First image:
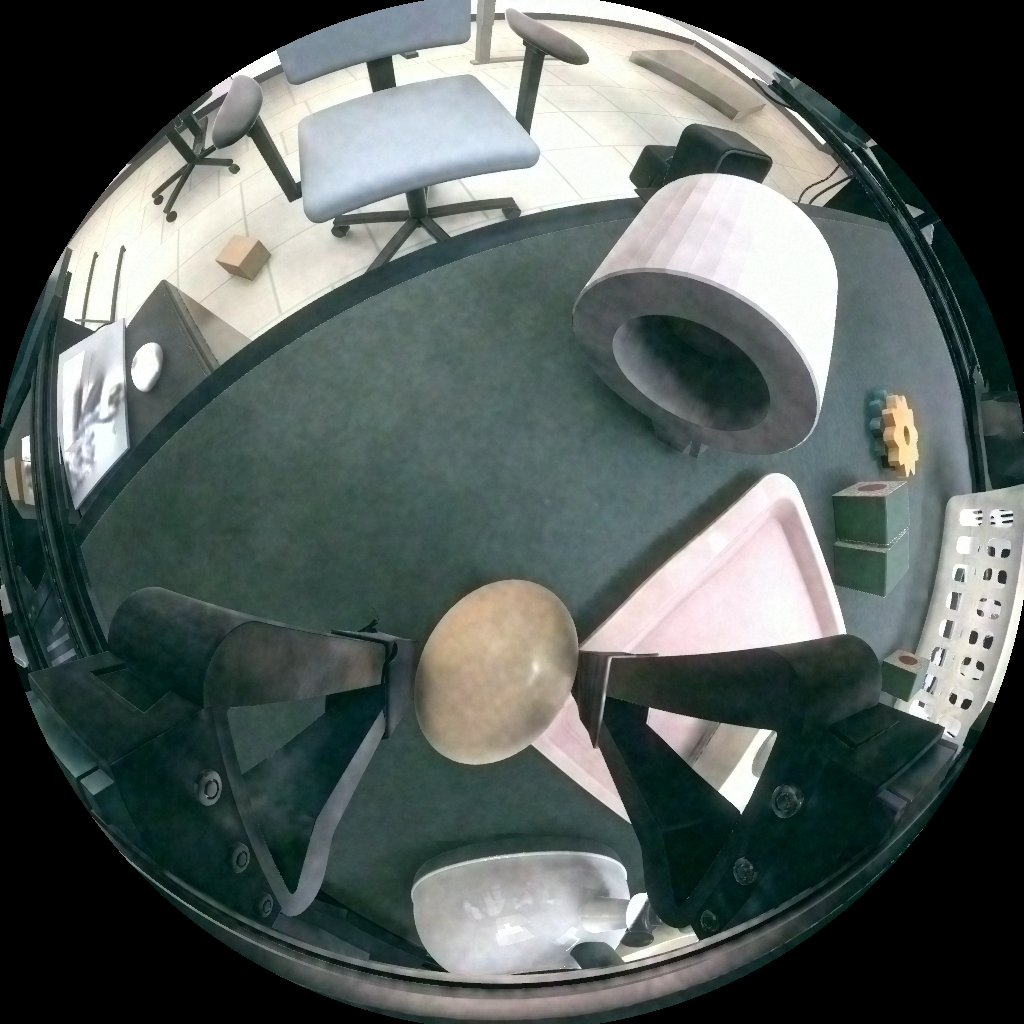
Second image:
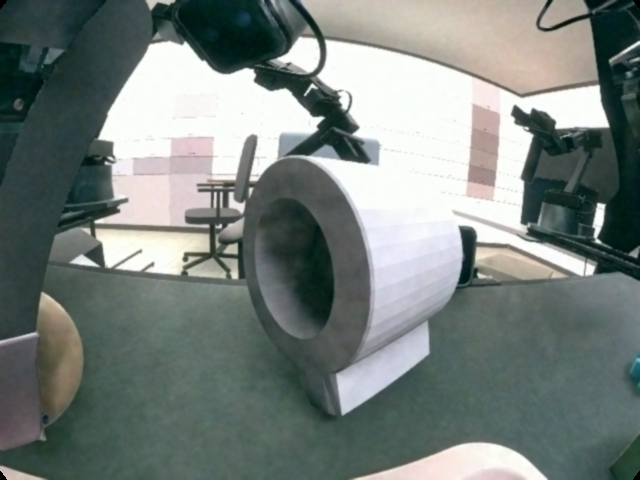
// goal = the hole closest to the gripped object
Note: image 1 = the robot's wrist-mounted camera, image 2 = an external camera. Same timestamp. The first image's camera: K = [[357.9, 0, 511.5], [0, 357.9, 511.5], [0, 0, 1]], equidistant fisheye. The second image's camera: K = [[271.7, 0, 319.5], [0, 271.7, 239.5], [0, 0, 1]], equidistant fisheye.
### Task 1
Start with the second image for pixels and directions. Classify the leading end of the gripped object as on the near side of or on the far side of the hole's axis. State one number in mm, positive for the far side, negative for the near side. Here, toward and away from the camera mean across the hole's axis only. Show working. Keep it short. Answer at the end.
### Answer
The second image: leading end at [77, 335], hole at [286, 269]
The first image: leading end at [541, 588], hole at [688, 379]
Let g be the gap along the axis, d the offset away from the second image's camera, and s the offset downward in the second image
s ≈ 7.9 mm
In the second image it looks 58.5 mm out along the axis: 0.86 g + 0.51 d - 0.03 s = 58.5
In the first image it looks -7.5 mm across the axis (right is positive): -0.99 d + 0.11 s = -7.5
Solving: g = 63.3 mm, d = 8.5 mm
=> 8.5

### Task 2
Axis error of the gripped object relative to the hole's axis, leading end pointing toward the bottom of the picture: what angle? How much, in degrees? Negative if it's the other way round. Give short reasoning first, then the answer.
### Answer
Leading end at [77, 335]
10 mm back along its center line: [48, 345]
If it were straight, that would be at [47, 339]
The difference has a component of 6.1 px toward the bottom of the picture
At about 3.87 px/mm, that's 6.1 / 3.87 = 1.6 mm
Its tail end leans asin(1.6 / 10) = 9° that way, so its leading end points toward the top of the picture
=> -9

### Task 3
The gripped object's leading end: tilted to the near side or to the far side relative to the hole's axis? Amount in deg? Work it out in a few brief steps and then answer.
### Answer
If it were straight, the gripped object would be seen about 105° from end-on
It's seen about 103° from end-on
Its tail end leans 105 - 103 = 2° to the near side, so its leading end points to the far side
=> far side, 2°
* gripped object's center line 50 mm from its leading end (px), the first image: [465, 725]
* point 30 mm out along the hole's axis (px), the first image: [639, 479]
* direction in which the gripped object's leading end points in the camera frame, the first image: [0.43, -0.90, -0.12]
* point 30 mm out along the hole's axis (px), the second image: [187, 286]
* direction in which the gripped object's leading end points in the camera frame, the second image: [0.71, -0.24, 0.66]
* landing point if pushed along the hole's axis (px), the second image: [278, 296]
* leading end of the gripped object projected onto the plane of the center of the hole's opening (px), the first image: [657, 382]
